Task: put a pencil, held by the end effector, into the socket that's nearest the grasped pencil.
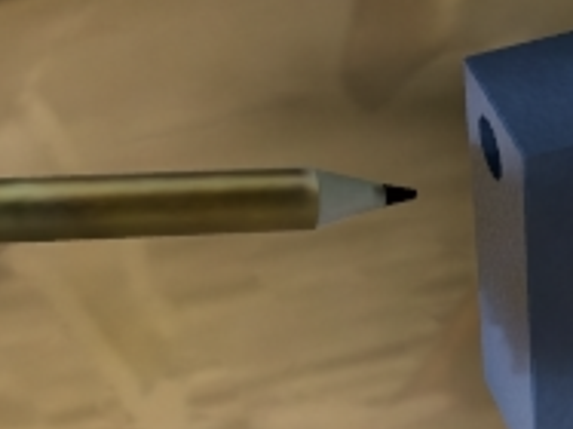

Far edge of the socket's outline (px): (482, 150)
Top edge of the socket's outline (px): (481, 114)
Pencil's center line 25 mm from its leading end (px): (234, 201)
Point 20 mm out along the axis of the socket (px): (349, 182)
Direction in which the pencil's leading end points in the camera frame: [0.99, -0.04, 0.11]
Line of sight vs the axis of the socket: 77°
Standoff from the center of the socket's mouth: 12 mm
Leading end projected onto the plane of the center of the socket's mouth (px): (504, 172)
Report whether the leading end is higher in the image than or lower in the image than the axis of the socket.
Lower
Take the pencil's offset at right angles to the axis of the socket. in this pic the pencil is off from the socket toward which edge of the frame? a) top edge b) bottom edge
b
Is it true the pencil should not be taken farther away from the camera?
No
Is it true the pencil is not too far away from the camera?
Yes
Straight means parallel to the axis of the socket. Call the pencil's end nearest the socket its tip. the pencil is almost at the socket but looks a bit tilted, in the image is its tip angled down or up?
its tip is angled down.
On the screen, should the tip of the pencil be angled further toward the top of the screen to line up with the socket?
Yes
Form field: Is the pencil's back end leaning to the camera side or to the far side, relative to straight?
The back end leans 5° to the camera side.
